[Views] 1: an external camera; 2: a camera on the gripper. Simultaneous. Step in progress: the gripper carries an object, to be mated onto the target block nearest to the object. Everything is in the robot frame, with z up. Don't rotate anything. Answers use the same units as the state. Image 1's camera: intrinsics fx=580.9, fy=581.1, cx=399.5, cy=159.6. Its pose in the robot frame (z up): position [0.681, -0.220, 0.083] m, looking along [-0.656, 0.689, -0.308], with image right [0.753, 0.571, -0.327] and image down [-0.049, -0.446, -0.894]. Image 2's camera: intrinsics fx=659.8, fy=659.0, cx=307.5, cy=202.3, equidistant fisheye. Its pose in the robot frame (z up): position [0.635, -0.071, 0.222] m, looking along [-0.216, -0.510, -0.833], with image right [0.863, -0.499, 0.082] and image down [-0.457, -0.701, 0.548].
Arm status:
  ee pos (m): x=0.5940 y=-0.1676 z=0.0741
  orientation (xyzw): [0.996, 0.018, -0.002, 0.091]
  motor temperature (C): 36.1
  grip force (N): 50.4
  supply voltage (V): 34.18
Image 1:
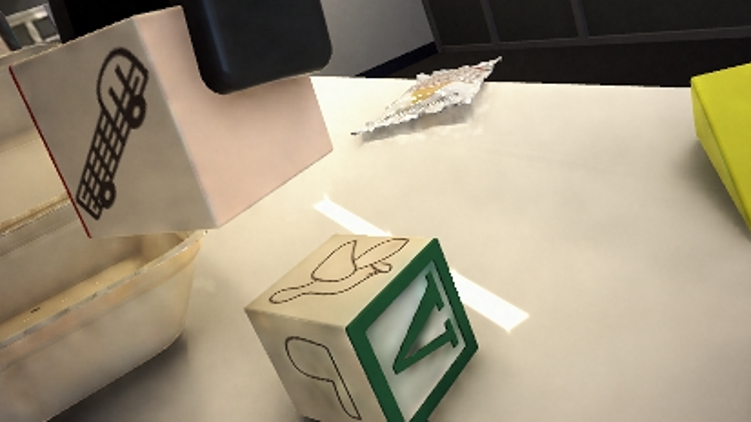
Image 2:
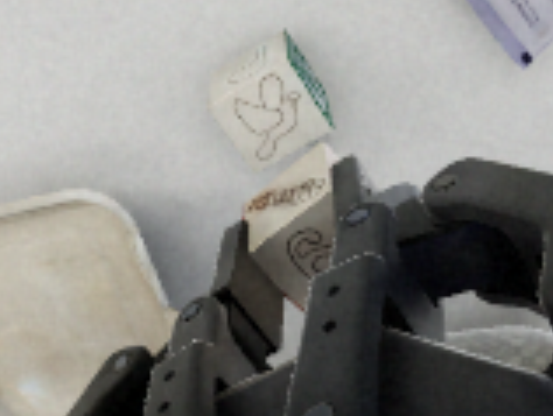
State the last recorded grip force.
50.4 N
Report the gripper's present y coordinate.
-0.1676 m
